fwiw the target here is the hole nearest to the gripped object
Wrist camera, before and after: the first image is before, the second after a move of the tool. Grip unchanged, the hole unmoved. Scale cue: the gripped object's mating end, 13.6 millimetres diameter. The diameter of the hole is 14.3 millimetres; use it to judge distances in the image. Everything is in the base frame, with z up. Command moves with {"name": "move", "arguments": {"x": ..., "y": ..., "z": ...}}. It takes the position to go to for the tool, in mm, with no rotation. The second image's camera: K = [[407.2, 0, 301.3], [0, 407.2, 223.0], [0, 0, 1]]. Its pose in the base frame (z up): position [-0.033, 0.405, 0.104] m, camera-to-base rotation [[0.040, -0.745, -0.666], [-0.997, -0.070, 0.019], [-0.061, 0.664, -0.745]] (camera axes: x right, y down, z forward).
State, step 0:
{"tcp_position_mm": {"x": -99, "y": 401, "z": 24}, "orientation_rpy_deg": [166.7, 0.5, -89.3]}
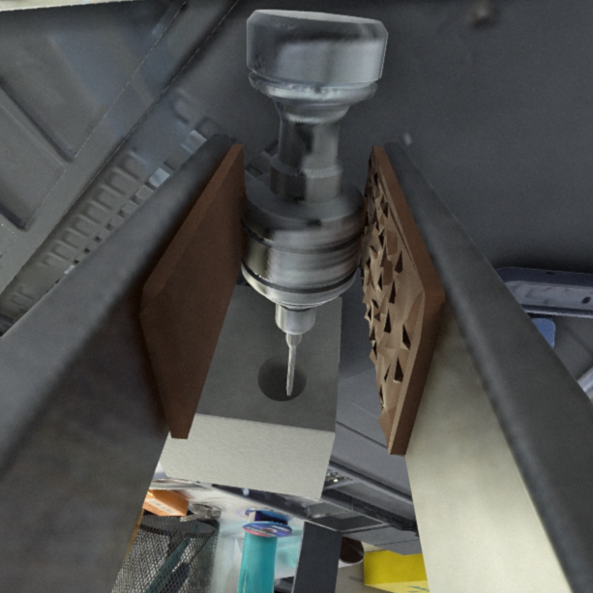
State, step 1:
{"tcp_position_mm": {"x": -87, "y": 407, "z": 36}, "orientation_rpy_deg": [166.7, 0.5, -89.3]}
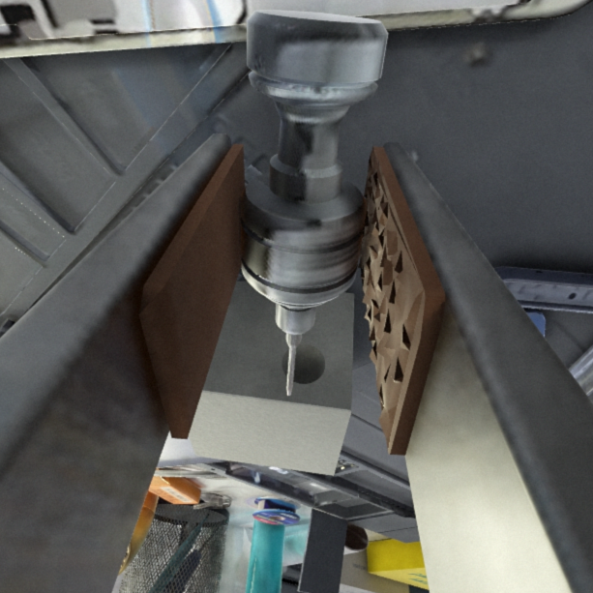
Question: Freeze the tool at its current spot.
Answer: {"name": "move", "arguments": {"x": -87, "y": 407, "z": 36}}
